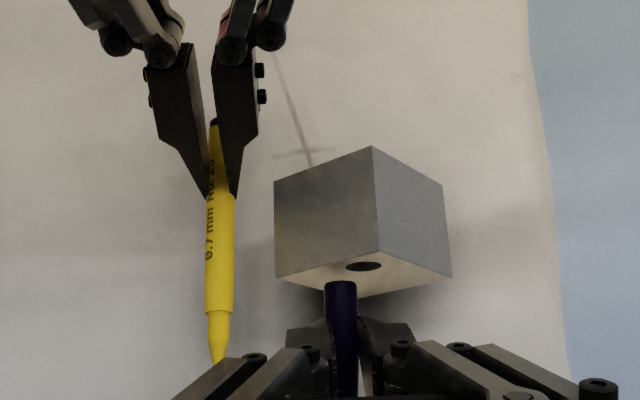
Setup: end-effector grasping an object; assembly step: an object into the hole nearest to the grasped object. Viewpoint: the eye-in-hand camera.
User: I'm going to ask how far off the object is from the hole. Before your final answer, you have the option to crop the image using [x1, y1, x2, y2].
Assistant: [250, 230, 420, 400]
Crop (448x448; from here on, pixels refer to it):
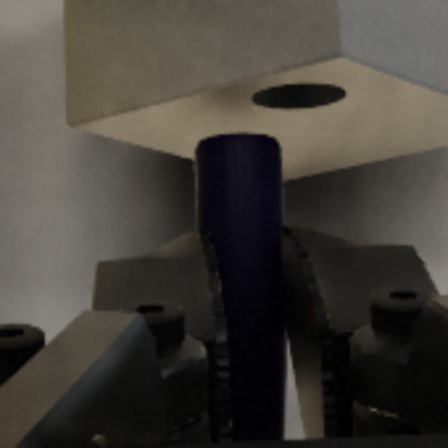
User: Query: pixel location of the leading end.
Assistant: (237,142)
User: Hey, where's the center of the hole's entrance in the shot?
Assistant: (298,96)
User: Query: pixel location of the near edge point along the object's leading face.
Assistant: (235,132)
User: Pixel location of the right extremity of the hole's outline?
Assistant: (346,93)
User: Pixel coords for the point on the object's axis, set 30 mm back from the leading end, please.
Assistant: (247,383)
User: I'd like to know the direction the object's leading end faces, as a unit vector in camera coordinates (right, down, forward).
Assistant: [-0.03, -0.94, 0.35]
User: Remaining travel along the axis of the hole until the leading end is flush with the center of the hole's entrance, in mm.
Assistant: 5 mm
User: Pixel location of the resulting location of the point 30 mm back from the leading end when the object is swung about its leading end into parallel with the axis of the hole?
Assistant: (250,383)
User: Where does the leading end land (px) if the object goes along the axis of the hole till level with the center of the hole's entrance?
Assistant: (235,105)
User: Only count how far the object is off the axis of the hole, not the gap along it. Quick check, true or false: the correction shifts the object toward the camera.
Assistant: True
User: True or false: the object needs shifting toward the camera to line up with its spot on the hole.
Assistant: True
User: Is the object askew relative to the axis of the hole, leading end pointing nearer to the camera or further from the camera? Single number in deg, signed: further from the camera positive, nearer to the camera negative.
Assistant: -1
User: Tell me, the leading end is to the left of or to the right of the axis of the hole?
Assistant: left
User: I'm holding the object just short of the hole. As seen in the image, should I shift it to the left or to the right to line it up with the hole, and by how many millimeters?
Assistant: To the right, 8 mm
